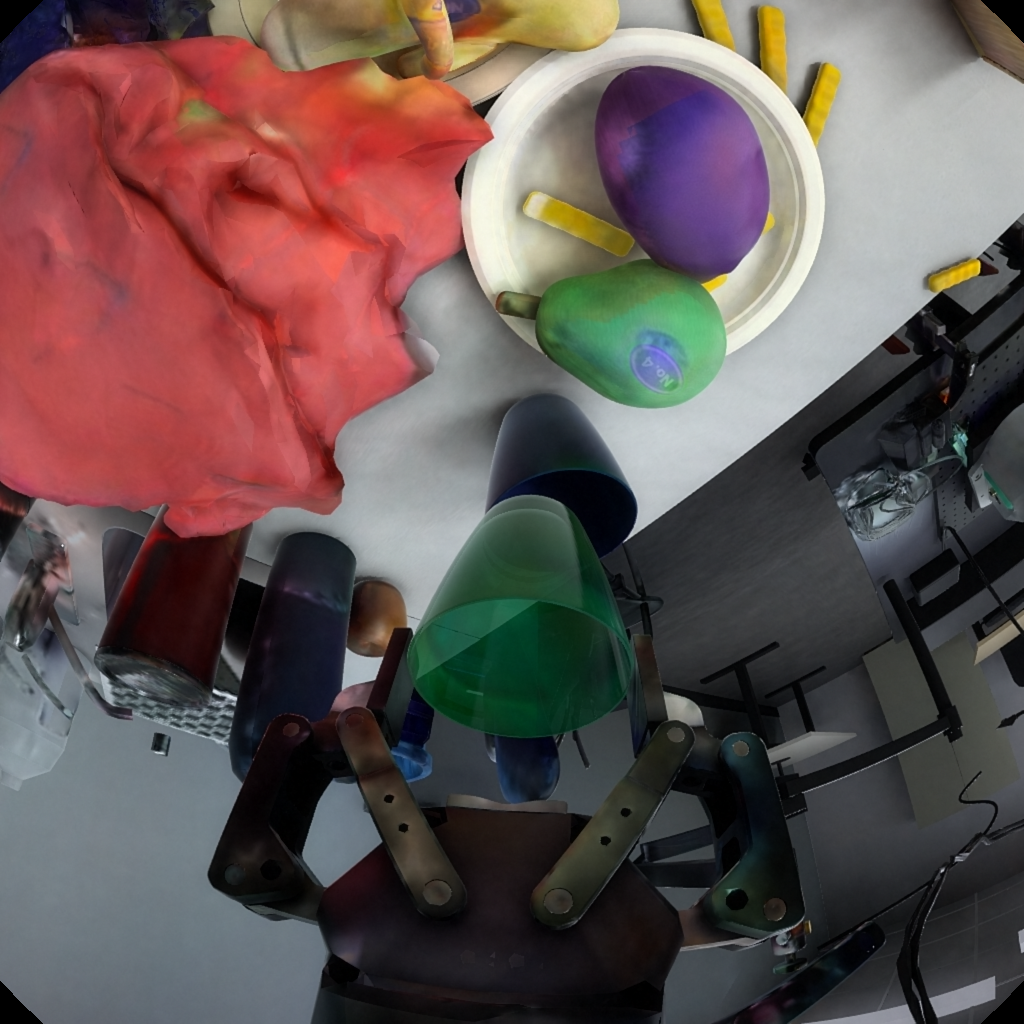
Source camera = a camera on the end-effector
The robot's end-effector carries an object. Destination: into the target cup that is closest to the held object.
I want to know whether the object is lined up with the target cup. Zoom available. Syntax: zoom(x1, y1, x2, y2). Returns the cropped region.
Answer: zoom(340, 420, 720, 800)
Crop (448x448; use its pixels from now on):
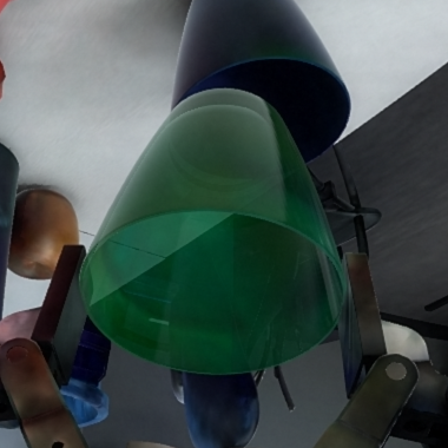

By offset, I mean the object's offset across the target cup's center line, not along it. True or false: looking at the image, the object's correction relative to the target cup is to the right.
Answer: True

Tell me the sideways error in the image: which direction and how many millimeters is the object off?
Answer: Left, 16 mm

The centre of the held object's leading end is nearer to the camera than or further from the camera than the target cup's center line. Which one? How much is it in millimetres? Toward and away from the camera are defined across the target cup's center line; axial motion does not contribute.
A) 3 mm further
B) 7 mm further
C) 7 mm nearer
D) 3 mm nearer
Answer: C

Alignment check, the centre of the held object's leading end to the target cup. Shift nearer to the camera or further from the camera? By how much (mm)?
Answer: Further, 7 mm

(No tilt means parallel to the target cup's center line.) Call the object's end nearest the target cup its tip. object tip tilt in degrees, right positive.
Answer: 5

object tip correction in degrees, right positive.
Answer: -5

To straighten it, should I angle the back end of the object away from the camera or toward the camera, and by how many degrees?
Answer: Away from the camera, 17 degrees

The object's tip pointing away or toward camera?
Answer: away
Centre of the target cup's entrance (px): [261, 124]
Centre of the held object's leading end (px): [224, 141]
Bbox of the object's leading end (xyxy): [161, 86, 287, 189]
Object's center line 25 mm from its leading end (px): [223, 181]
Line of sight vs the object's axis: 36°
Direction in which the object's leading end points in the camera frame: [0.06, -0.54, 0.84]
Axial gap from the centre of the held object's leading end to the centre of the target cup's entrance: 12 mm
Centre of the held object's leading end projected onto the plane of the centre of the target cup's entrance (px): [221, 119]
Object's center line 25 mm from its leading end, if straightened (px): [231, 193]
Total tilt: 17°
